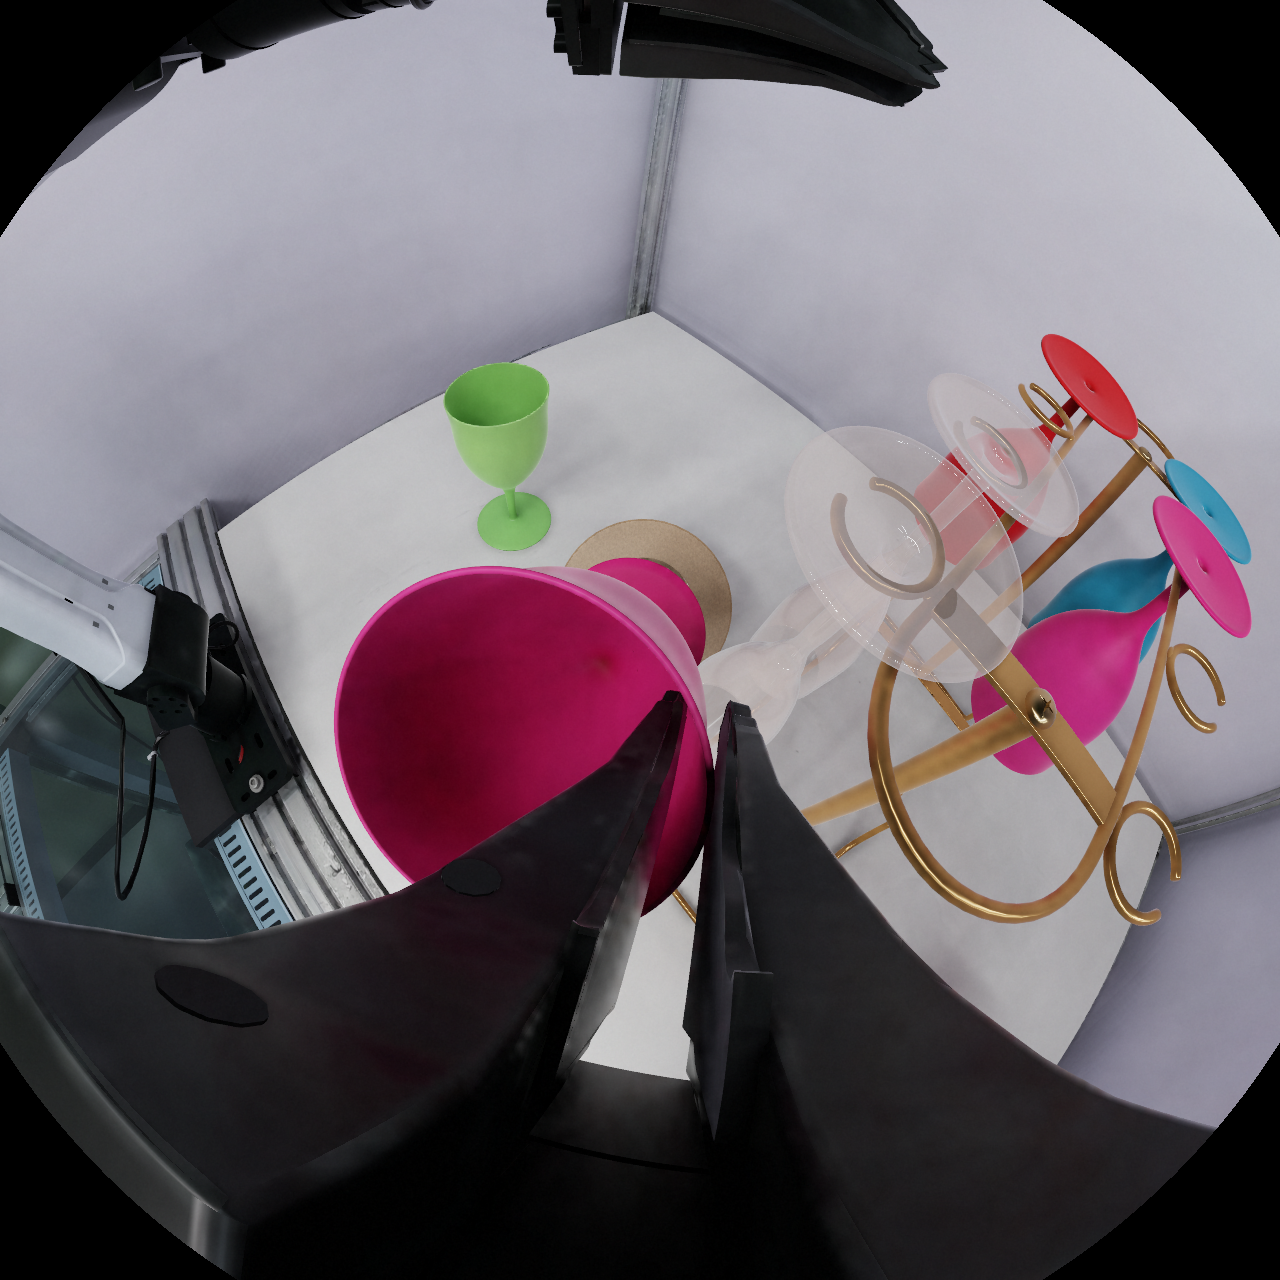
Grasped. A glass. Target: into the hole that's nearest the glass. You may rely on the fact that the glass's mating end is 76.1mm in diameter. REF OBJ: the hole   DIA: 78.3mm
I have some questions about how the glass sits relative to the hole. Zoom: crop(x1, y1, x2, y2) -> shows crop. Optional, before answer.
crop(410, 390, 820, 800)
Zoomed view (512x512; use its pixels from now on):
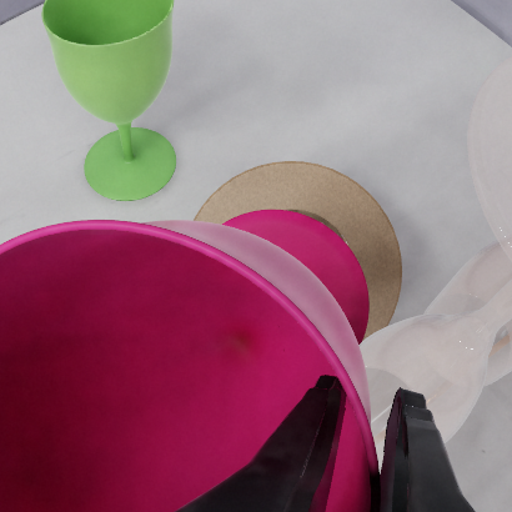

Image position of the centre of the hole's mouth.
x=290, y=273

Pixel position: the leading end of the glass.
x=273, y=305

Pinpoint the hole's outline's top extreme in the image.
x=290, y=209

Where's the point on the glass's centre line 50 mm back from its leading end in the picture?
x=248, y=331

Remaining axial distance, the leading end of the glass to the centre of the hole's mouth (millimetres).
Hard to tell from nearly end-on: about 127 to 168 mm. A look from the side would help.

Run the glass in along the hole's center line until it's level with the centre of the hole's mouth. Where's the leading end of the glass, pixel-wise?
x=287, y=271

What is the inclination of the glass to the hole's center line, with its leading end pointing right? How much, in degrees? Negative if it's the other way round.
+6

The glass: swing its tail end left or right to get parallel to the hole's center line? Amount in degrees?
Right, 6 deg

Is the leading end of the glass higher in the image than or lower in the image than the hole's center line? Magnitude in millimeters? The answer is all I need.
Higher, 0.8 mm

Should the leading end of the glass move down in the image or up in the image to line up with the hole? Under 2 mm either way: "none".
none

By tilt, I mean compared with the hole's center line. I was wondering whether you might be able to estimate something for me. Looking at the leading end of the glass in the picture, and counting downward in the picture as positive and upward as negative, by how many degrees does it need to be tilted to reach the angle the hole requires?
+2°

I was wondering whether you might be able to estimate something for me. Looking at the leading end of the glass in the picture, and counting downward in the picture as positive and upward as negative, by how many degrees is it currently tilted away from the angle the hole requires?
-2°
